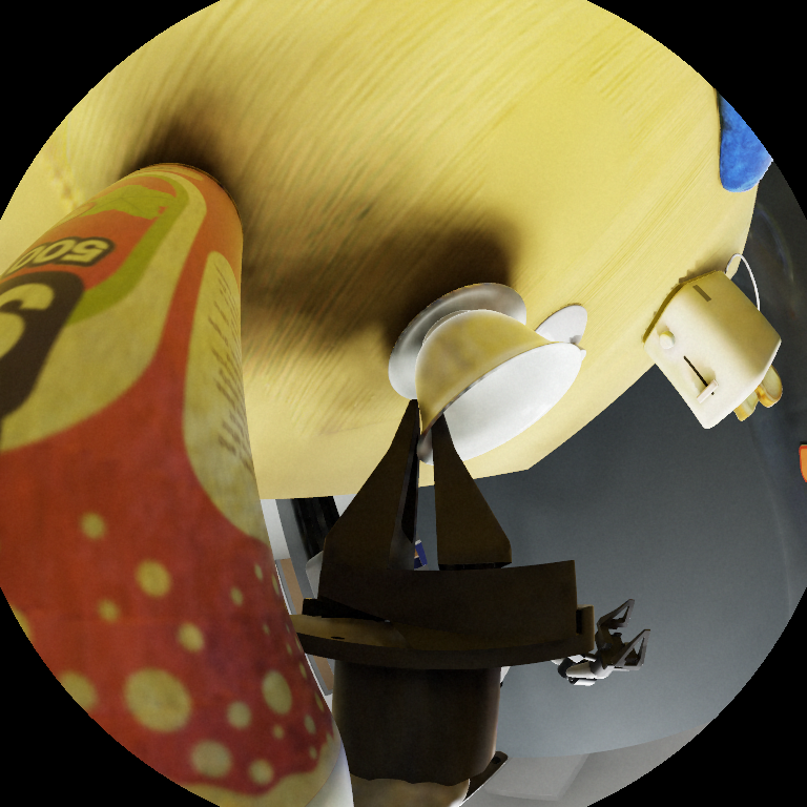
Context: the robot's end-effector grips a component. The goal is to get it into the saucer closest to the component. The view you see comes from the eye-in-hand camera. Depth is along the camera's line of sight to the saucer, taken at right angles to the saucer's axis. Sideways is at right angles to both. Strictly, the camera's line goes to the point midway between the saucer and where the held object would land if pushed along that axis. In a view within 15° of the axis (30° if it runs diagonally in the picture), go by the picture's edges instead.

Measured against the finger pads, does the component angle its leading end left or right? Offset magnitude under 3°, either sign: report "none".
left
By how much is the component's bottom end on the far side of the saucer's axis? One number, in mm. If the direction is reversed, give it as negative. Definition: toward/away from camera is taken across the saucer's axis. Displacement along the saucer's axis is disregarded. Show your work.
Leading end at (452, 336), saucer at (463, 350)
Gap along the axis ≈ 0.5 mm
Pushed straight in, it lands at (452, 335)
Its miss has a component of 18.1 px toward the camera
Scale that way ≈ 1.04 px/mm
Offset = 18.1 / 1.04 = 17.4 mm
Answer: -17.4
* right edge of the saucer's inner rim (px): (522, 308)
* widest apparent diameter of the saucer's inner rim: 145 px
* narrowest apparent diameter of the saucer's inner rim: 84 px
